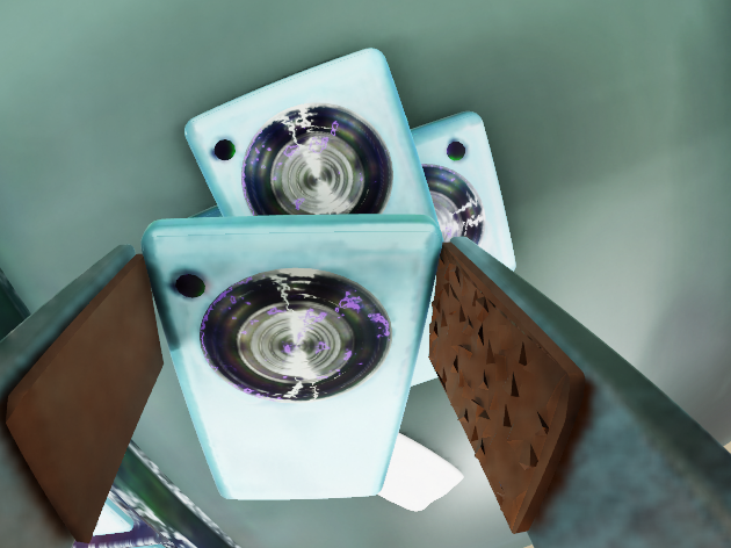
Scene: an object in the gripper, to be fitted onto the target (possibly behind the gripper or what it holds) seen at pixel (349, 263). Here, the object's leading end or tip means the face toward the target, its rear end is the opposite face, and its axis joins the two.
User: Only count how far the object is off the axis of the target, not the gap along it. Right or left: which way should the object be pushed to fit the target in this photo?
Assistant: It should be pushed to the right.
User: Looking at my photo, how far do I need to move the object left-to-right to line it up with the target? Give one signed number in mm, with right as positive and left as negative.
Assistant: +16 mm
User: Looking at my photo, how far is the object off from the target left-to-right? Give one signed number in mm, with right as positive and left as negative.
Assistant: -16 mm
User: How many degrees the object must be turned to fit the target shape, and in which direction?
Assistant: 21.2° counterclockwise
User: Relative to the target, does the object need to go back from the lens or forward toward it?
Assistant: Forward toward the lens, 23 mm.
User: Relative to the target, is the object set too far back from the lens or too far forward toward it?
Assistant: Too far back from the lens, 23 mm.
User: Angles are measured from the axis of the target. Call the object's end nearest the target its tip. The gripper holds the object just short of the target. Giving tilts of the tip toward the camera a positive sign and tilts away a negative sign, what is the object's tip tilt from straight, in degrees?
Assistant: +11.5°
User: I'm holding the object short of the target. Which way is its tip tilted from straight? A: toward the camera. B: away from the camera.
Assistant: A
